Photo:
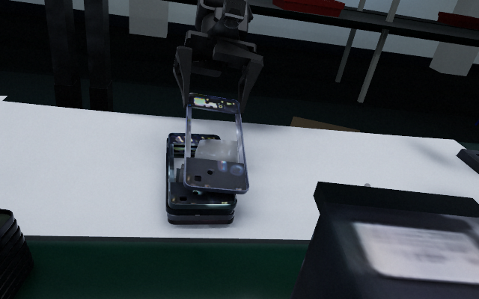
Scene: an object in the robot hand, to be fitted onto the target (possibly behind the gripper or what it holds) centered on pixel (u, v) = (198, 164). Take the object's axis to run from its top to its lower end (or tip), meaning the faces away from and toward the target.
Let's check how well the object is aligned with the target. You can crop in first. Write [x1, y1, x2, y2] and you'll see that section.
[120, 50, 310, 240]
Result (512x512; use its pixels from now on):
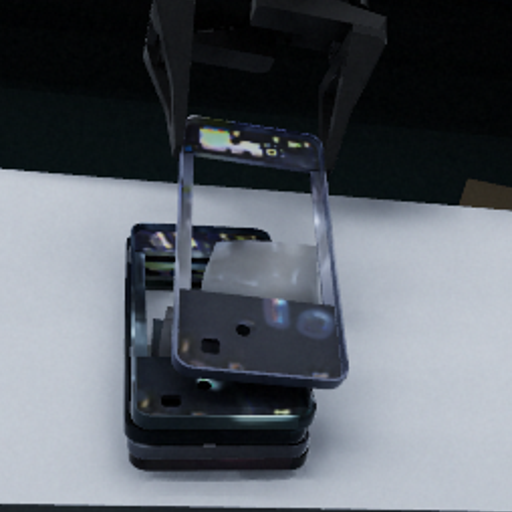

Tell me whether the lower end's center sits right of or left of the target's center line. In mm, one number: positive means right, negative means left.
+17

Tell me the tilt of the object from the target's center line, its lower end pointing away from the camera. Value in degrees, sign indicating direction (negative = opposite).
+17

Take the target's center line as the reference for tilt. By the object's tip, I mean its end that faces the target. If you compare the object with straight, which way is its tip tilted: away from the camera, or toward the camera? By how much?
Away from the camera, 17 degrees

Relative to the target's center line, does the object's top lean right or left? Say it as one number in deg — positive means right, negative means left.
+6

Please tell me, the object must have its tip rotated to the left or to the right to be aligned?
To the right.

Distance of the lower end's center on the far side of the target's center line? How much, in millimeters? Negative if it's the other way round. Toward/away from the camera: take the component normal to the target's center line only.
+18

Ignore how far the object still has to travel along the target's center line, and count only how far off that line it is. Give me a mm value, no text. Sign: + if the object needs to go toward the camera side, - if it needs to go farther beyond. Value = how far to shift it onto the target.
18

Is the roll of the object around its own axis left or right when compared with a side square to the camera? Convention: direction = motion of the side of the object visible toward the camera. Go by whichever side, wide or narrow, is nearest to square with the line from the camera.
right

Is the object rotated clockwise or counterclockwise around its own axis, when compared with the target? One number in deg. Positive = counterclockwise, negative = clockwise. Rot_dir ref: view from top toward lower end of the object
-2

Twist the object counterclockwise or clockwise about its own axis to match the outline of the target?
counterclockwise
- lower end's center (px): [255, 244]
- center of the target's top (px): [212, 307]
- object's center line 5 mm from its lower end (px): [257, 237]
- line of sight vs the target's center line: 57°
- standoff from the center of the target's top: 28 mm
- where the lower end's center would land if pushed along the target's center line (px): [248, 292]
